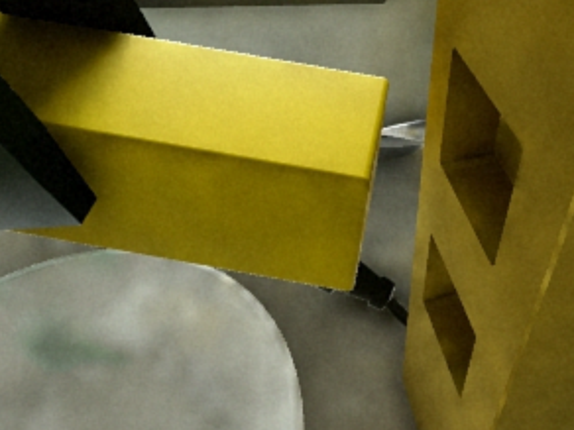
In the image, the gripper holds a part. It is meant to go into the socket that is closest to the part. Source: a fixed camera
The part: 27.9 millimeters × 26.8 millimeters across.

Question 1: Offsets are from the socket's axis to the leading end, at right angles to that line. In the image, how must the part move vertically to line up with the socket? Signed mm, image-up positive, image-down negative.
+2 mm

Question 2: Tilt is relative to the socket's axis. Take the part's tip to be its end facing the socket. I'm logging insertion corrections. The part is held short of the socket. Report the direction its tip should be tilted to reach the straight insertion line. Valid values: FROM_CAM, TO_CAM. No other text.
FROM_CAM

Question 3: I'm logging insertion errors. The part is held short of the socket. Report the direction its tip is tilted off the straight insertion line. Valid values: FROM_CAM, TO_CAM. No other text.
TO_CAM

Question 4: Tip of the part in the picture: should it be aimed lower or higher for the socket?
higher

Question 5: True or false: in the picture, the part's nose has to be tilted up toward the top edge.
True

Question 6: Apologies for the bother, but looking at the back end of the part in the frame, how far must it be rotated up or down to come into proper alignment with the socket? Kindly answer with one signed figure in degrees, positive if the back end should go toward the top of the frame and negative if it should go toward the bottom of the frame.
-20°
